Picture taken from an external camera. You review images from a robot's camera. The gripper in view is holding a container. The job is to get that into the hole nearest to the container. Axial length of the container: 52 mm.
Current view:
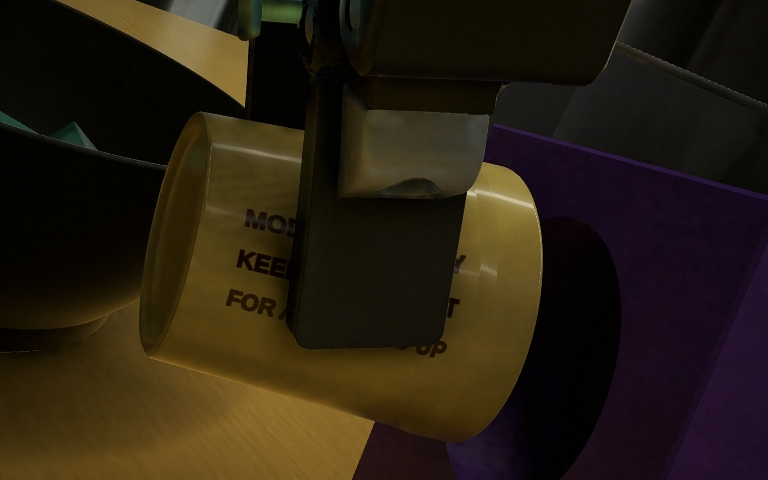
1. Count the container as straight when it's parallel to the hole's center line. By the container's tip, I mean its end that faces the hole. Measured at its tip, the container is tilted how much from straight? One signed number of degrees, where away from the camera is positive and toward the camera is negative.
-3°
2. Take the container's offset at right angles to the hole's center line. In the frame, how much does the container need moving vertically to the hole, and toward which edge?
6.2 mm, toward the bottom edge
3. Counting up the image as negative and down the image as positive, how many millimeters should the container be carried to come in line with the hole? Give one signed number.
+6.2 mm
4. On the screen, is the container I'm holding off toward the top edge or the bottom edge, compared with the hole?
top
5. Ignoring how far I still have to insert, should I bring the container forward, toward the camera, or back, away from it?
I should bring it forward.
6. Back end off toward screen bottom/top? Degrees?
Toward screen bottom, 6°
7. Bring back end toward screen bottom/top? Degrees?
Toward screen top, 6°
